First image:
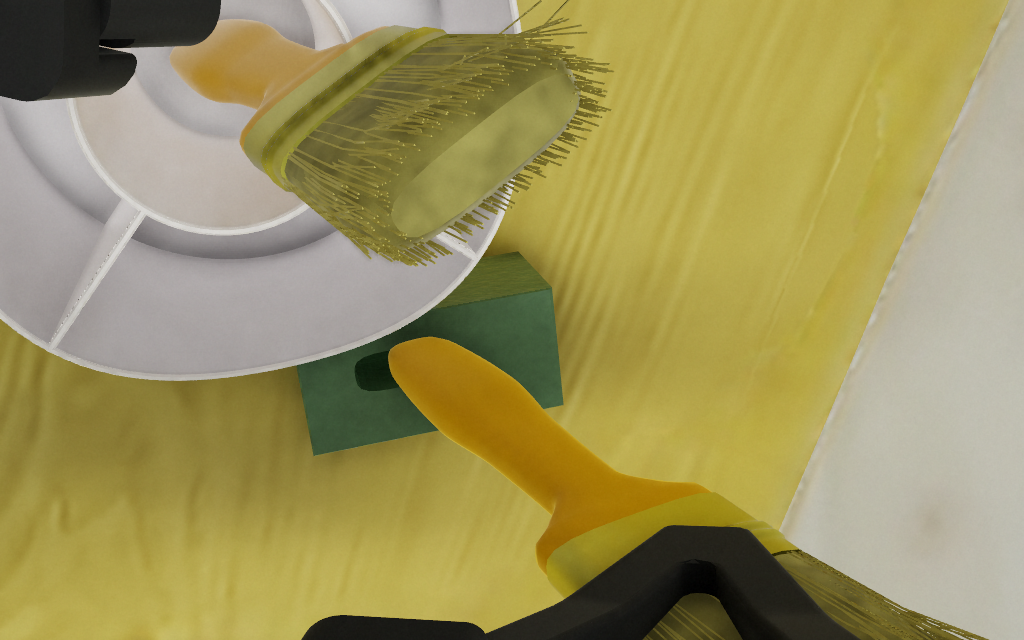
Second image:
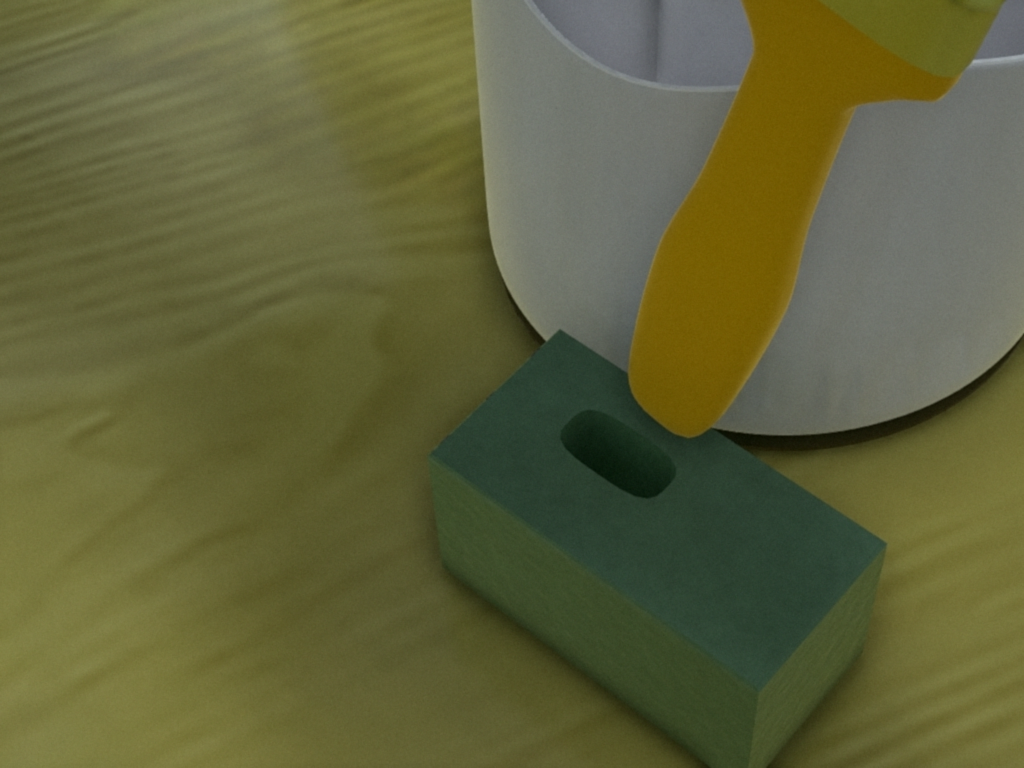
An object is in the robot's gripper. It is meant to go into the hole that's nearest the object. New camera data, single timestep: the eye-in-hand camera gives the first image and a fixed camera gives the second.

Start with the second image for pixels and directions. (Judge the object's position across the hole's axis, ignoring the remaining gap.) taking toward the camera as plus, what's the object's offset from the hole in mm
-3.7 mm

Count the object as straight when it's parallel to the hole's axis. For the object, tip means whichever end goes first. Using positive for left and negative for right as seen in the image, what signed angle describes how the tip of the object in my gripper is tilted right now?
10°

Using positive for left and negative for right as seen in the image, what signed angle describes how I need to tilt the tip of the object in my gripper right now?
-10°

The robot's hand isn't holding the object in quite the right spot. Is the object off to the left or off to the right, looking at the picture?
It's off to the right.

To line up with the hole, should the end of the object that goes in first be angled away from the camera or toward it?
toward

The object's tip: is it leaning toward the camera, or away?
away

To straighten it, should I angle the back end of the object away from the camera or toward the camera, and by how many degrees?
Away from the camera, 7 degrees
